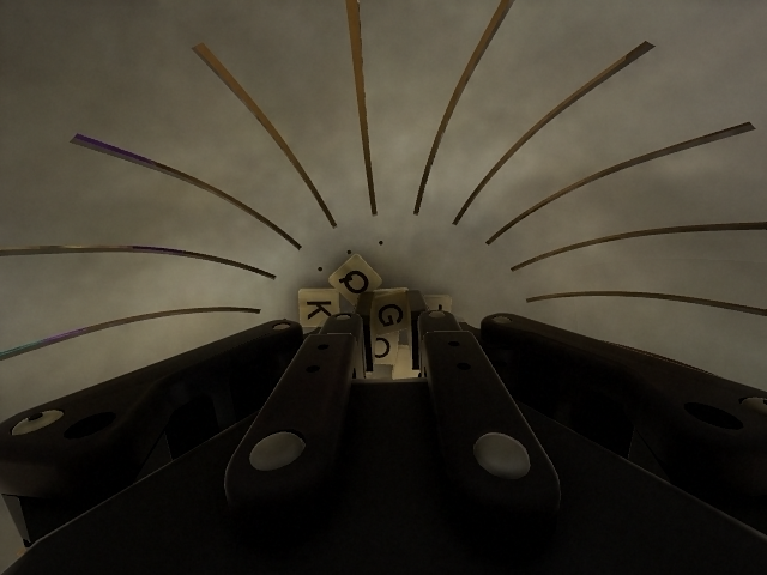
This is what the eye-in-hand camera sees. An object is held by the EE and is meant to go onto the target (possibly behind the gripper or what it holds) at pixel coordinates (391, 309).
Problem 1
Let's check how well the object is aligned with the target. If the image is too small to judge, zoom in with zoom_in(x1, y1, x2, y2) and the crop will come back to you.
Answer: zoom_in(310, 250, 430, 370)
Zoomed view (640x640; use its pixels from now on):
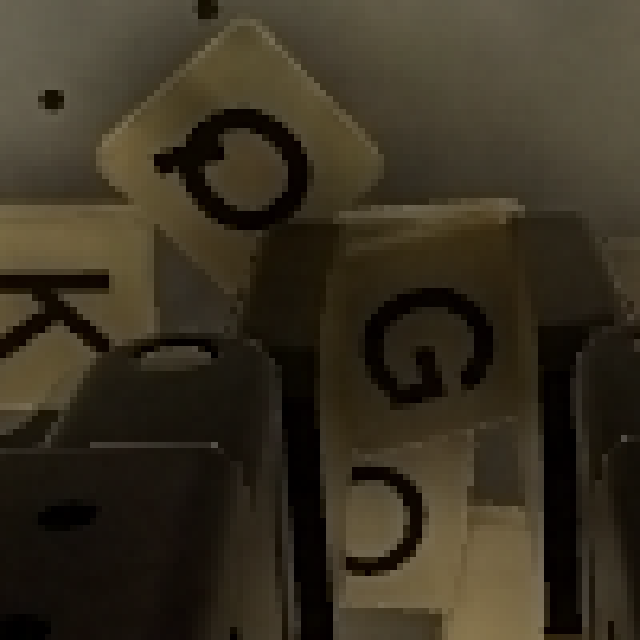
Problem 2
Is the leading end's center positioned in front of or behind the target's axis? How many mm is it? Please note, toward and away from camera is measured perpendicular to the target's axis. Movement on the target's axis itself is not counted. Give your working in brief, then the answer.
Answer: Leading end at (428, 324), target at (430, 314)
Gap along the axis ≈ 1.3 mm
Pushed straight on, it lands at (427, 319)
Its miss has a component of 3.5 px away from the viewer
Scale that way ≈ 10.38 px/mm
Offset = 3.5 / 10.38 = 0.3 mm
=> Behind, 0.3 mm
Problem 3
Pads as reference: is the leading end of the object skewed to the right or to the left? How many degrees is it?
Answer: Hard to tell from this view: somewhere between 14 degrees left and 15 degrees right. I'd look again from closer, or from another side.
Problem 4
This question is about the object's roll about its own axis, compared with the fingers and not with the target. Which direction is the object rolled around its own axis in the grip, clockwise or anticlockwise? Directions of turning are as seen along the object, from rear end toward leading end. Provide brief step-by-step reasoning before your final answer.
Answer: Across its leading end, its midline runs from (328, 349) to (529, 298)
Square in the fingers, that would run from (324, 326) to (532, 321)
So it's rolled about 13° anticlockwise
=> Anticlockwise
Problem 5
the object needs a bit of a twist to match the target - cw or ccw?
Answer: cw
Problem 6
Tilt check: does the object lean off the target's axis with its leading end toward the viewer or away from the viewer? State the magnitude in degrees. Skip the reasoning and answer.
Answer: Toward, 1 degree
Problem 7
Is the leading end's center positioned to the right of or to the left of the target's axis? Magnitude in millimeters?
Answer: Left, 0.4 mm
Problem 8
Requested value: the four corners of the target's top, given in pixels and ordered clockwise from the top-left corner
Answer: (320, 222), (530, 207), (537, 404), (334, 419)
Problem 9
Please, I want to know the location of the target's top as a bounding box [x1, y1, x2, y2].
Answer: [320, 207, 537, 419]
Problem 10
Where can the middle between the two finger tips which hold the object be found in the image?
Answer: (427, 324)
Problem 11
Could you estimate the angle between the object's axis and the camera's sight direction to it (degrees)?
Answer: 21 degrees
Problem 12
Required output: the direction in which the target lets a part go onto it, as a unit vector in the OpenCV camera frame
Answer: [-0.05, -0.24, 0.97]
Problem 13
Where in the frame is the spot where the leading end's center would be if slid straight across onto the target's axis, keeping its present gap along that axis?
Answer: (432, 319)
